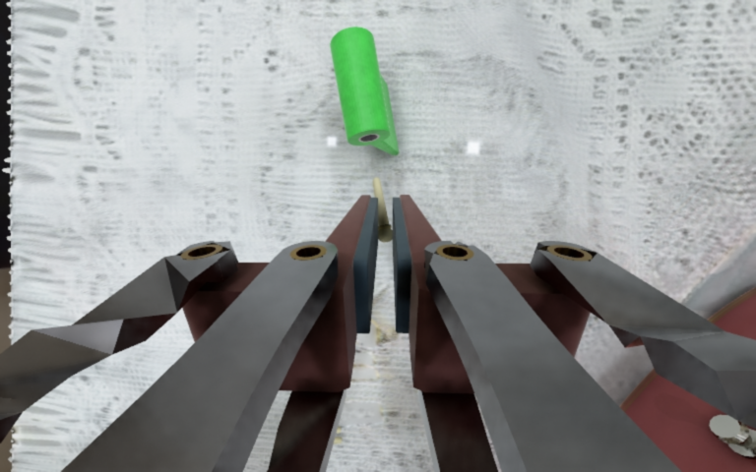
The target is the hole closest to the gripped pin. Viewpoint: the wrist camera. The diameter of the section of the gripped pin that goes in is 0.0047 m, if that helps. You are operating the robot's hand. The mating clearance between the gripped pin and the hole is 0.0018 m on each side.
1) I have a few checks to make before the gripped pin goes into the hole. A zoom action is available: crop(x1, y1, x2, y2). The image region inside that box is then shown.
crop(280, 90, 450, 260)
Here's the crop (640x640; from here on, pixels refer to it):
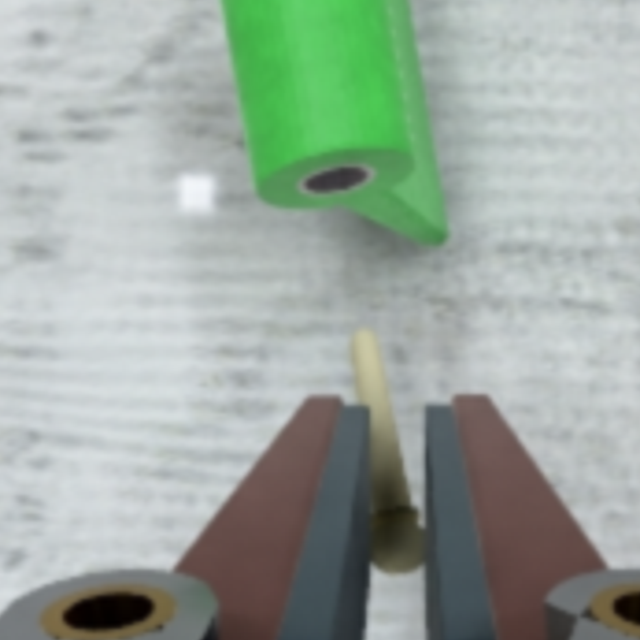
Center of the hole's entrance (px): (336, 180)
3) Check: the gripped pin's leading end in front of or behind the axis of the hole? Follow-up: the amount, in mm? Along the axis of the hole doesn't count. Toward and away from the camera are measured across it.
1.8 mm in front
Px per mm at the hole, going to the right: 8.1
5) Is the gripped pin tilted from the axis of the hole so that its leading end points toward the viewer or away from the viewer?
Away
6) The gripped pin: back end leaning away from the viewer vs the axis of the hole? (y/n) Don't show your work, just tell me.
No
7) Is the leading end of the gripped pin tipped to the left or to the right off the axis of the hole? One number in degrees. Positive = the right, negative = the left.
1
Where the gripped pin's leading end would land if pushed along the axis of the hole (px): (334, 175)
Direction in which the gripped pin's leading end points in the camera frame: [-0.16, -0.97, 0.18]
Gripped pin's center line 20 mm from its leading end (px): (388, 490)
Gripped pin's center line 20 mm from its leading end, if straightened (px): (391, 494)
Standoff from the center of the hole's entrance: 19.1 mm
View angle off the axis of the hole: 72 deg
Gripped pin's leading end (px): (362, 332)
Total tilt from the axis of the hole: 13 deg
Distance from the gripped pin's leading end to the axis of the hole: 1.8 mm
